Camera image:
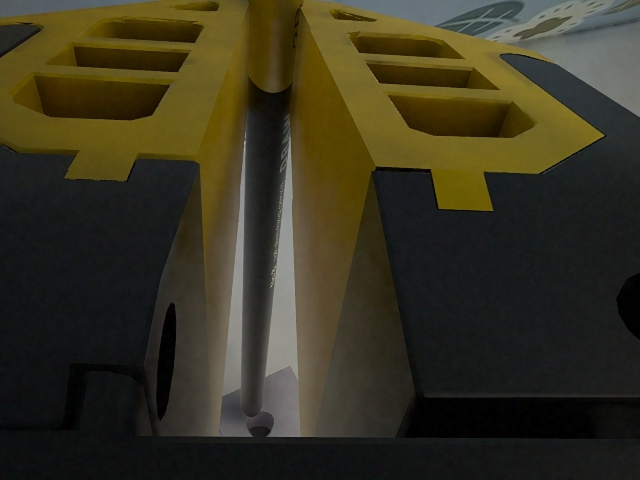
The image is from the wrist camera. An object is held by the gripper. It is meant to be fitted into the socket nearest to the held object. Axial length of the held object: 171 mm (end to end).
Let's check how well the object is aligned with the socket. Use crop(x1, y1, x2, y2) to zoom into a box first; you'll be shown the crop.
crop(200, 370, 300, 470)
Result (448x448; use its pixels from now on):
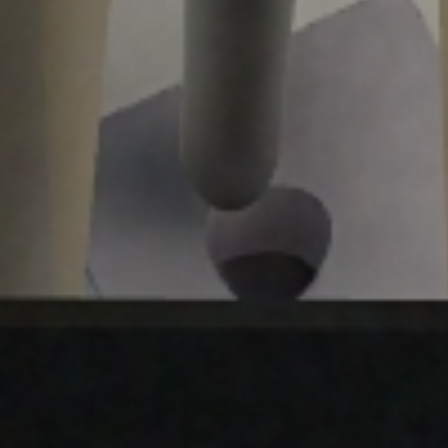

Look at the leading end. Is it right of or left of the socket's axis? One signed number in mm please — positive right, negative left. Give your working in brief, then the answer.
Leading end at (230, 160), socket at (268, 242)
Gap along the axis ≈ 4.9 mm
Pushed straight in, it lands at (229, 181)
Its miss has a component of 41.9 px left
Scale that way ≈ 13.6 px/mm
Offset = 41.9 / 13.6 = 3.1 mm
Answer: -3.1

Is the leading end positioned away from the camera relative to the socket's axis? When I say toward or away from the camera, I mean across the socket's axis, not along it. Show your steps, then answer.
Leading end at (230, 160), socket at (268, 242)
Gap along the axis ≈ 4.9 mm
Pushed straight in, it lands at (229, 181)
Its miss has a component of 59.6 px away from the camera
Scale that way ≈ 13.36 px/mm
Offset = 59.6 / 13.36 = 4.5 mm
Answer: yes

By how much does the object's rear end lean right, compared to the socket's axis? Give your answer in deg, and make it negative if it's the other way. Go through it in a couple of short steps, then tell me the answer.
Leading end at (230, 160)
20 mm back along its center line: (236, 64)
If it were straight, that would be at (234, 64)
The difference has a component of 2.2 px right
At about 14.9 px/mm, that's 2.2 / 14.9 = 0.1 mm
Its rear end leans asin(0.1 / 20) = 0° that way
Answer: 0
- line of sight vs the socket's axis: 17°
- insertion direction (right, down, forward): [-0.10, 0.52, 0.85]
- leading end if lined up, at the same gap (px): (269, 222)
